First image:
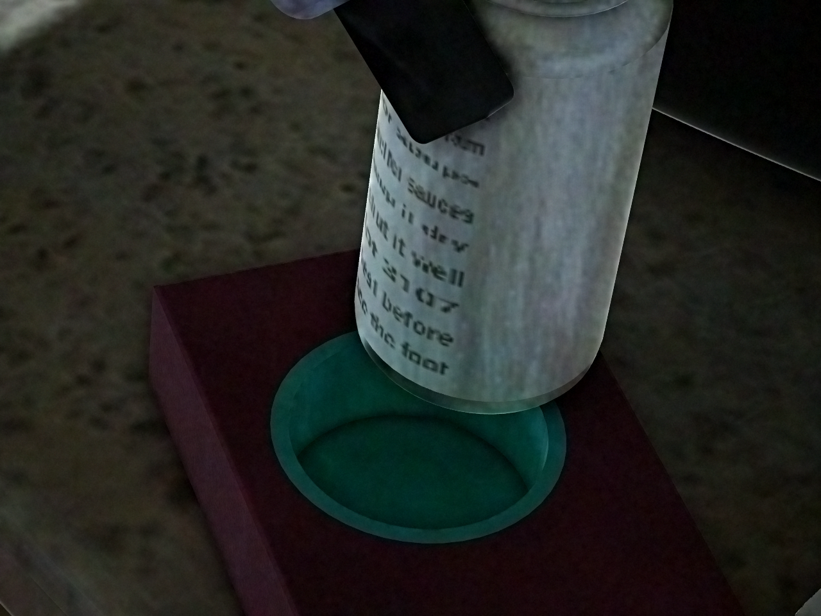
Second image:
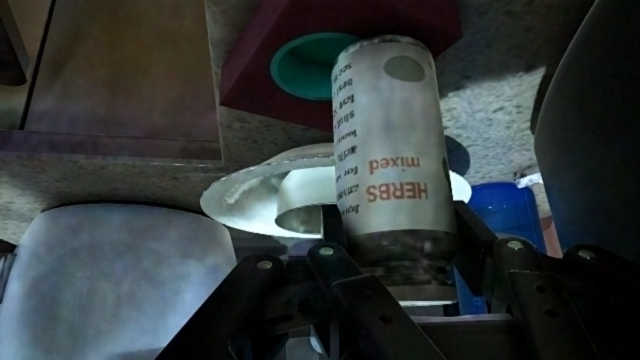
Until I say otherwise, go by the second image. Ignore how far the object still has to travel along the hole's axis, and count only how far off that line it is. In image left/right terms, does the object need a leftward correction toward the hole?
Yes
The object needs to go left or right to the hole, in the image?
Left
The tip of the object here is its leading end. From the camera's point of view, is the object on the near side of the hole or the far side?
The near side.
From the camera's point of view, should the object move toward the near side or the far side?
Toward the far side.
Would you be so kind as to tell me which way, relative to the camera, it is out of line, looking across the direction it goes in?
Toward the camera
